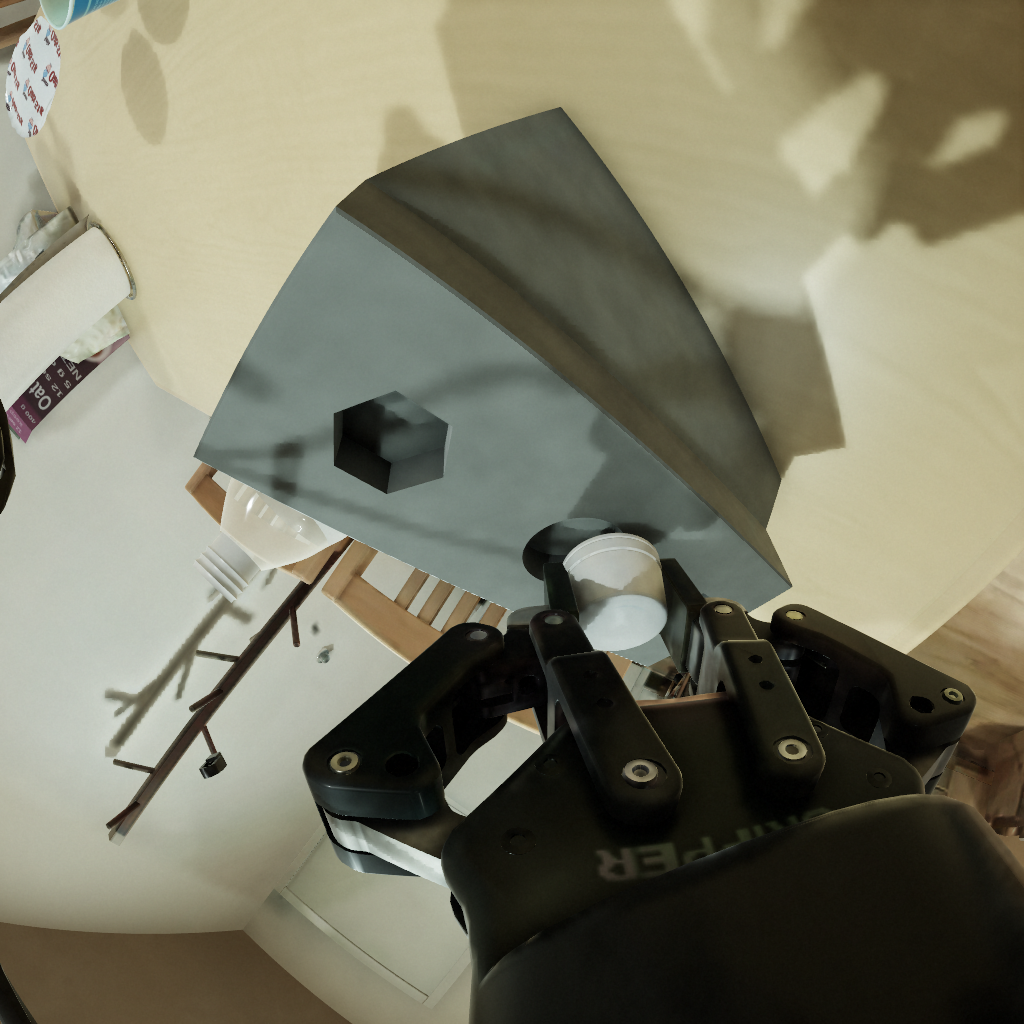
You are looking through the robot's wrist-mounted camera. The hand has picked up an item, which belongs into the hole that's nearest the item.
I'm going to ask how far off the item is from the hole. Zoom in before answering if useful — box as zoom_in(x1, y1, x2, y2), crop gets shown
zoom_in(440, 450, 750, 760)
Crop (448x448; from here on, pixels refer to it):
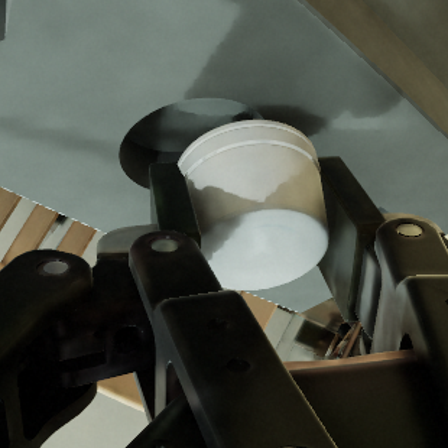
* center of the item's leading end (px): [246, 171]
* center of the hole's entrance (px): [195, 149]
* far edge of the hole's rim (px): [205, 191]
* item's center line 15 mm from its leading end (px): [255, 222]
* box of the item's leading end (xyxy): [175, 118, 316, 216]
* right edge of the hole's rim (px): [269, 132]
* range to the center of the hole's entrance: 17.5 cm
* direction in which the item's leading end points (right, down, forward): [-0.01, -0.66, 0.75]
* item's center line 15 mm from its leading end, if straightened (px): [259, 226]
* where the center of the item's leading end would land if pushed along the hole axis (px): [238, 137]

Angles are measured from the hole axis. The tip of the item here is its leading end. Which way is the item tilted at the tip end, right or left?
Right

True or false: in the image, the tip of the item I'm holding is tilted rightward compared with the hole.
True

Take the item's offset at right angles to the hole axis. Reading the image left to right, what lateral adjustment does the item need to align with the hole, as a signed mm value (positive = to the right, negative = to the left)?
-10.6 mm

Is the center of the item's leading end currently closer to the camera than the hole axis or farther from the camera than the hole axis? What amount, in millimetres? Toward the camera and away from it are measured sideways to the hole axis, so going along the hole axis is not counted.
1.0 mm closer

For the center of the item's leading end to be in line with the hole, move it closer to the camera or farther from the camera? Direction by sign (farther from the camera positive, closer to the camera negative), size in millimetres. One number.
+1.0

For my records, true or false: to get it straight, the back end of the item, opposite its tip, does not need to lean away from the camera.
False
